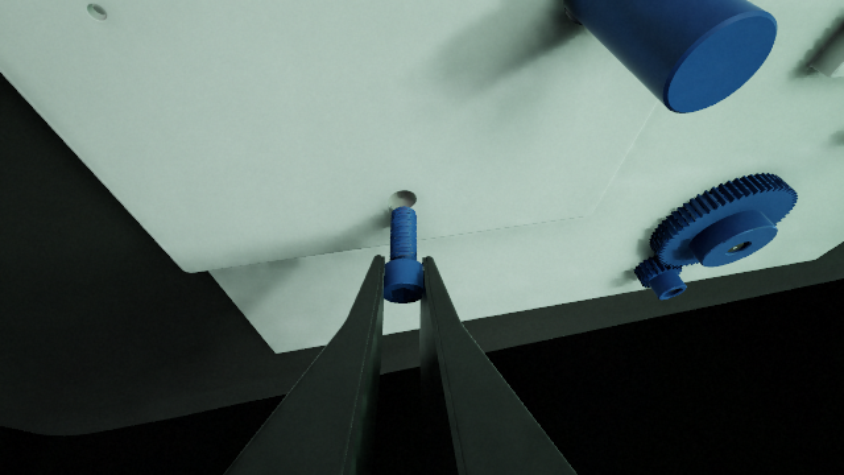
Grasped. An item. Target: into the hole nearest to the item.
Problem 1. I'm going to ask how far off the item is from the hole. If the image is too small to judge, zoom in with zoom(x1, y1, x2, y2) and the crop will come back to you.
zoom(340, 150, 500, 310)
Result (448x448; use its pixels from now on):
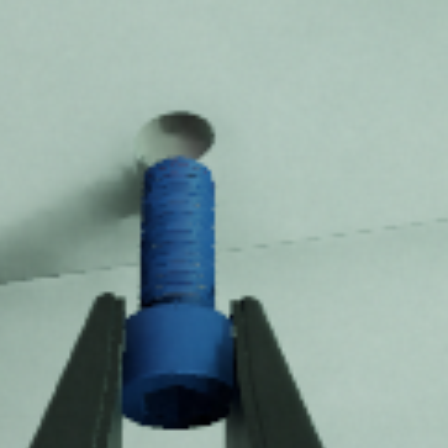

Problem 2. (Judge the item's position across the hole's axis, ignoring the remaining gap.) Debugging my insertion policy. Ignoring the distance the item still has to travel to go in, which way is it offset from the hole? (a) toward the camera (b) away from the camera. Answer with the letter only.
b

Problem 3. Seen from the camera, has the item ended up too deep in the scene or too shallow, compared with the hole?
Too deep

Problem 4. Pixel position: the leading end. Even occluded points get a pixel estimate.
(178, 179)

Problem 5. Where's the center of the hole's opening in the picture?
(174, 141)

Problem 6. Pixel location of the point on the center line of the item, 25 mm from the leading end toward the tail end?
(179, 374)

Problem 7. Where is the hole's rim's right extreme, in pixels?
(213, 133)

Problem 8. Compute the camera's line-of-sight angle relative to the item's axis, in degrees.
52°

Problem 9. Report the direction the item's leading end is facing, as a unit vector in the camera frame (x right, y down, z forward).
[-0.03, -0.82, 0.57]

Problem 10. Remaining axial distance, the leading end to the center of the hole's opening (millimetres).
2.7 mm

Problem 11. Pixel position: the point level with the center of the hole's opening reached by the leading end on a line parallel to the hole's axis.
(175, 162)
